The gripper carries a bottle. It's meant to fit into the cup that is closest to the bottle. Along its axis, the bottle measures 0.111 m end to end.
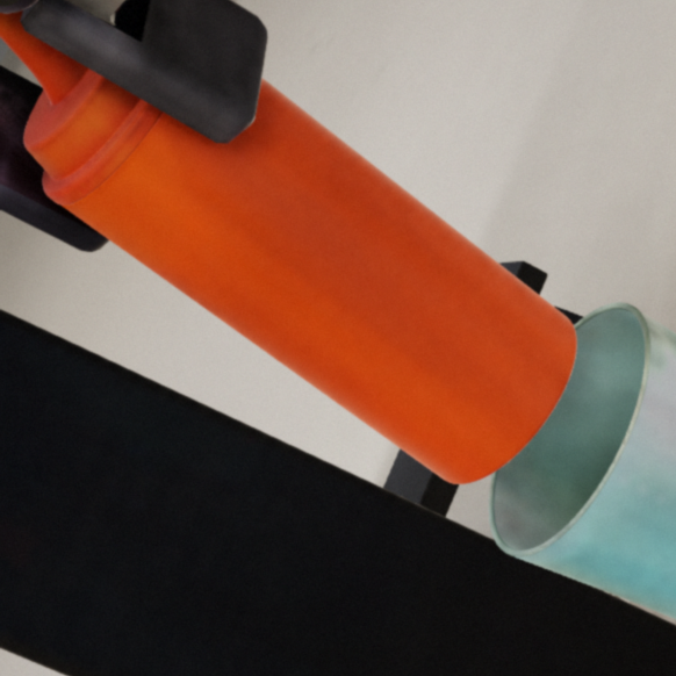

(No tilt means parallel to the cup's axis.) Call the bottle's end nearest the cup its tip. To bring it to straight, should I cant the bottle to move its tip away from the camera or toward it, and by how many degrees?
Tip toward the camera, 3°

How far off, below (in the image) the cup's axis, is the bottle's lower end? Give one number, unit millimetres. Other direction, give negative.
0

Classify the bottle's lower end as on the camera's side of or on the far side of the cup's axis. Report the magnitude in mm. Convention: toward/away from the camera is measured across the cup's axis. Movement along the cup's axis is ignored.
Camera's side, 1 mm
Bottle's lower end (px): (508, 400)
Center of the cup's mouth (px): (565, 427)
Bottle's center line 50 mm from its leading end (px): (281, 229)
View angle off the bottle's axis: 65°
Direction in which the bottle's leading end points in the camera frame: [0.73, 0.54, 0.41]

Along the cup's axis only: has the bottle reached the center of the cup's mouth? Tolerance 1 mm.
No
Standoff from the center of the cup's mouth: 12 mm
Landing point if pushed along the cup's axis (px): (566, 429)
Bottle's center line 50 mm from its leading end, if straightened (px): (250, 271)
